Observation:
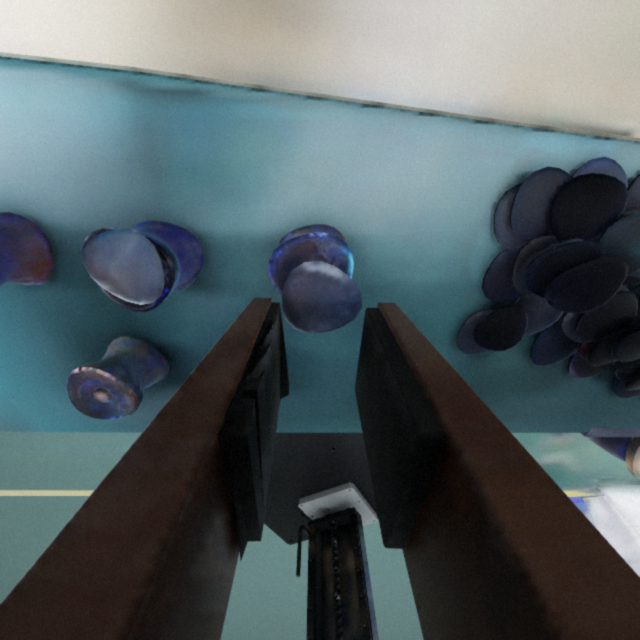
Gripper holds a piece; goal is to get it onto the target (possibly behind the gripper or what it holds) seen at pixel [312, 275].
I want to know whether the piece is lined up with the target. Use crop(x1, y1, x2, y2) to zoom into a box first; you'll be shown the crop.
crop(210, 180, 380, 350)
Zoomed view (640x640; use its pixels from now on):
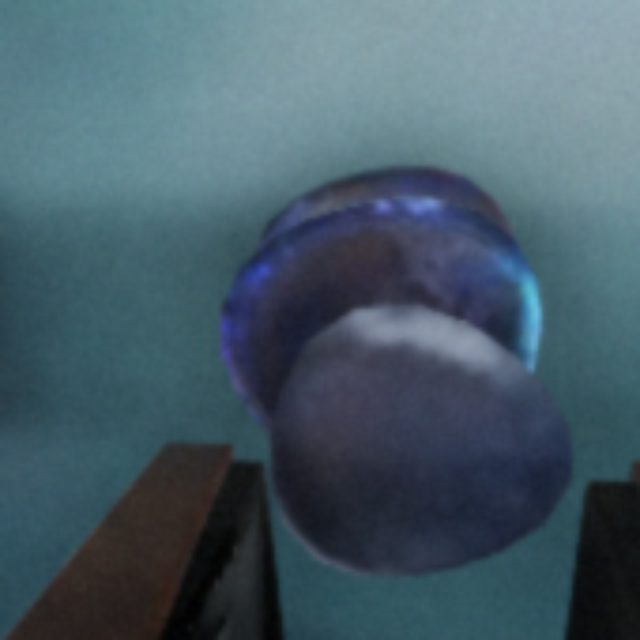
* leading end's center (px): x=414, y=449
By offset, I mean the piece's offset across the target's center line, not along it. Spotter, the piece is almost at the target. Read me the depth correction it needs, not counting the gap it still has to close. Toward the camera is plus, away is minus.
+3.7 mm
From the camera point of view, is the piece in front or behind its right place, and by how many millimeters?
Behind, 3.7 mm
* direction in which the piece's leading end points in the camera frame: [-0.01, -0.54, 0.84]
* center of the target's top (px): x=385, y=360
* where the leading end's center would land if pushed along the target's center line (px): x=412, y=409
